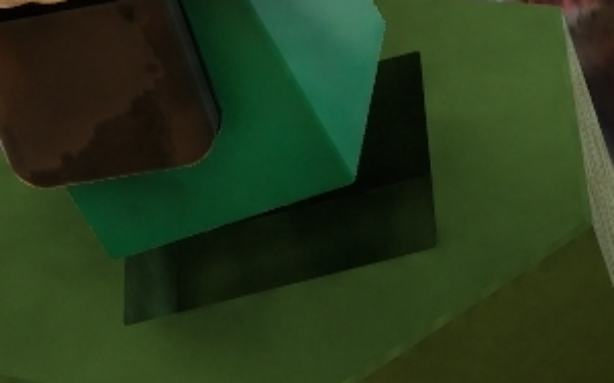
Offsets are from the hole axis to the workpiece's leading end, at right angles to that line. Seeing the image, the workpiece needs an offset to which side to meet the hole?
The right
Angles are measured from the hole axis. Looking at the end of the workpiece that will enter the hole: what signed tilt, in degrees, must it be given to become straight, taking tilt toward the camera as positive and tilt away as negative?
-7°
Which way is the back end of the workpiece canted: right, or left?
It's canted left.
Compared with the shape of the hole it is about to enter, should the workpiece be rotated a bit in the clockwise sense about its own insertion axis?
No
